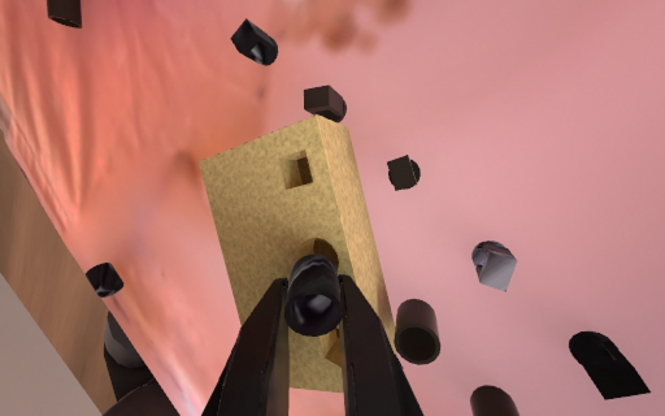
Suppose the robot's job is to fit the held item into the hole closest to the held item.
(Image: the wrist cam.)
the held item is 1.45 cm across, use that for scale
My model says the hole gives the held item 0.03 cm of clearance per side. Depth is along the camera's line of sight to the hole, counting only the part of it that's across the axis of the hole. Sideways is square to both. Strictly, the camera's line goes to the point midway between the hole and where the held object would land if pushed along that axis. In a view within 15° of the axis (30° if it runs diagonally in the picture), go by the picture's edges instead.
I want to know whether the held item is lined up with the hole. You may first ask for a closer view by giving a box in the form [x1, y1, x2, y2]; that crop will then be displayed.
[230, 190, 360, 320]
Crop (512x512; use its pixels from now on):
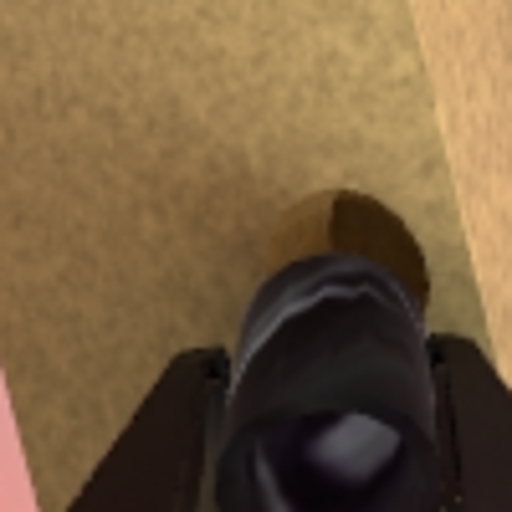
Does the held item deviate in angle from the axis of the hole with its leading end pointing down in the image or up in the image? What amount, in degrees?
Up, 25°
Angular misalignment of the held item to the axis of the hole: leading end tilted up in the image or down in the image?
Up
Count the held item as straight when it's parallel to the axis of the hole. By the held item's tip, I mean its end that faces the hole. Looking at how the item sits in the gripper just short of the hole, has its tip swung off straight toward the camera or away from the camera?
Its tip has swung 13° away from the camera.
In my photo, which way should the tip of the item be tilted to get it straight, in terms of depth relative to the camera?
Toward the camera
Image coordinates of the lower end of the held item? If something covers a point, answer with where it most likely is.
(333, 315)
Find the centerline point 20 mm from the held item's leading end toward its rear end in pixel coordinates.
(329, 489)
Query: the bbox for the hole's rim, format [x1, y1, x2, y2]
[265, 187, 430, 365]
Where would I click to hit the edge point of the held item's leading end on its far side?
(276, 365)
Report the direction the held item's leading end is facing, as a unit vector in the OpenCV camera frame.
[-0.05, -0.33, 0.94]
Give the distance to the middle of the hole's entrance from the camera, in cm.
8.9 cm
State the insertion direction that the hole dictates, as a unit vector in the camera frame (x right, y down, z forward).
[0.39, -0.13, 0.91]
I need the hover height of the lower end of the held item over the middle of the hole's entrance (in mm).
2.7 mm
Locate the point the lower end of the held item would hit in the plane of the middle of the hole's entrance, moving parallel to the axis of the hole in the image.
(347, 304)
